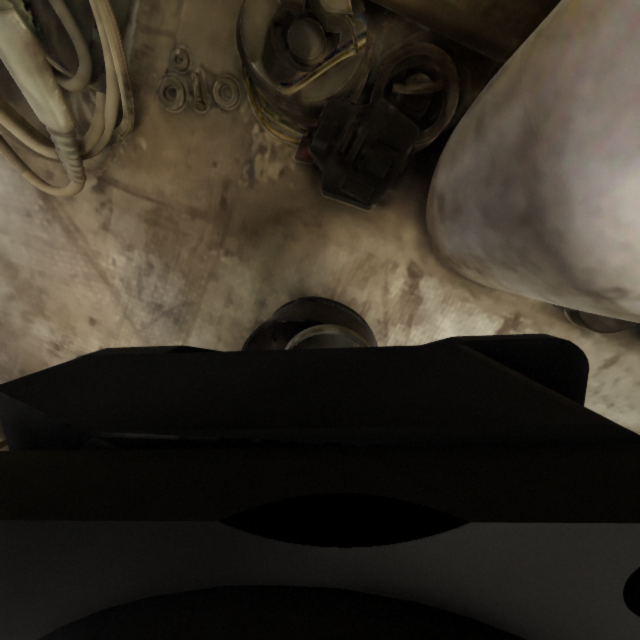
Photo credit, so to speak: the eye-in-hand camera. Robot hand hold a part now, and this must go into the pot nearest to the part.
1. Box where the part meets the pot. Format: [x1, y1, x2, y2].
[200, 230, 530, 560]
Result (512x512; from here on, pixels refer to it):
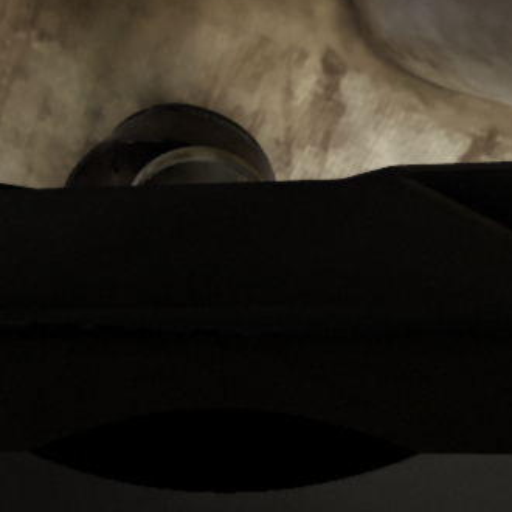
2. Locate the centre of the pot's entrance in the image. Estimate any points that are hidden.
(161, 245)
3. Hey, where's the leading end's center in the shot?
(197, 212)
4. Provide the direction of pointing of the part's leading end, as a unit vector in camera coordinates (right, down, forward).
[0.06, -0.39, 0.92]
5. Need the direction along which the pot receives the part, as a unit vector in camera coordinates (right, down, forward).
[0.04, -0.24, 0.97]
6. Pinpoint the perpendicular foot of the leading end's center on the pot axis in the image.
(159, 252)
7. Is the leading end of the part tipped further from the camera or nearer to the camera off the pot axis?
nearer
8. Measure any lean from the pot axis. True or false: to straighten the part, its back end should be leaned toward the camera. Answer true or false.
true
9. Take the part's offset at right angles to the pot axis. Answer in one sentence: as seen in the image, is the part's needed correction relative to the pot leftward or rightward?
Its needed correction is leftward.
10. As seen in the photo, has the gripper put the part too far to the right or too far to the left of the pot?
It has put it too far to the right.
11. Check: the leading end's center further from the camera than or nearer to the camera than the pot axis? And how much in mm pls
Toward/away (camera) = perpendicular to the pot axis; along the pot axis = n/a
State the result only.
15.1 mm nearer
